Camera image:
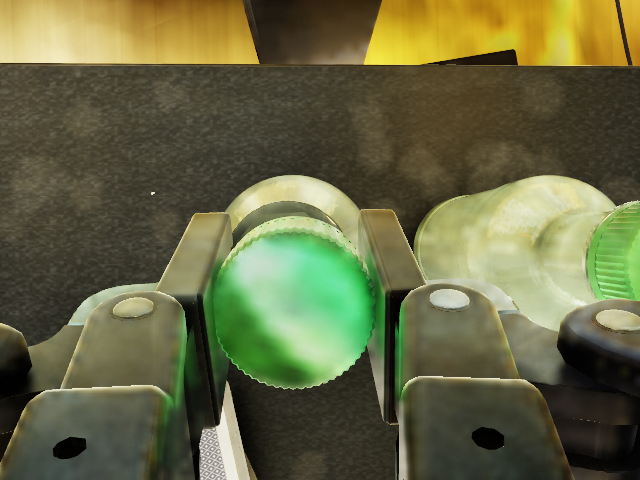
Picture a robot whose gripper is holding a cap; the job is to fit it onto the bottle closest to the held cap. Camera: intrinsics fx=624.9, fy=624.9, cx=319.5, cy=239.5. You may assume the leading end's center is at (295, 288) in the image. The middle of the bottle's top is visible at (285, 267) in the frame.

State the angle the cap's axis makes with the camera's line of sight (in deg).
13.1 degrees
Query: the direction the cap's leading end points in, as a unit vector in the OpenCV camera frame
[-0.02, -0.15, 0.99]
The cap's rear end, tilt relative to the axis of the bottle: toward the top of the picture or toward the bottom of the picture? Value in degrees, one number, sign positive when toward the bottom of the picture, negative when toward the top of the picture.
8.4
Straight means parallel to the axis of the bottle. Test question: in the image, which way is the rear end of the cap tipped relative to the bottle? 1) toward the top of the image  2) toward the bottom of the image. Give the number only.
2
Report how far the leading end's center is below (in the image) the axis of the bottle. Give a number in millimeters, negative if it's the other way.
3.7
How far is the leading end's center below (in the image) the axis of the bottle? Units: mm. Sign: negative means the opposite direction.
3.7
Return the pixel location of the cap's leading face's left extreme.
(222, 288)
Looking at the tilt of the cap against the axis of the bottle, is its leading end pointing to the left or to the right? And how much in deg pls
Right, 0.3 degrees
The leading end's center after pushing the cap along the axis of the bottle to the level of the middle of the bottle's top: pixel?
(296, 287)
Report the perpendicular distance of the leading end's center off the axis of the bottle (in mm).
4.2 mm
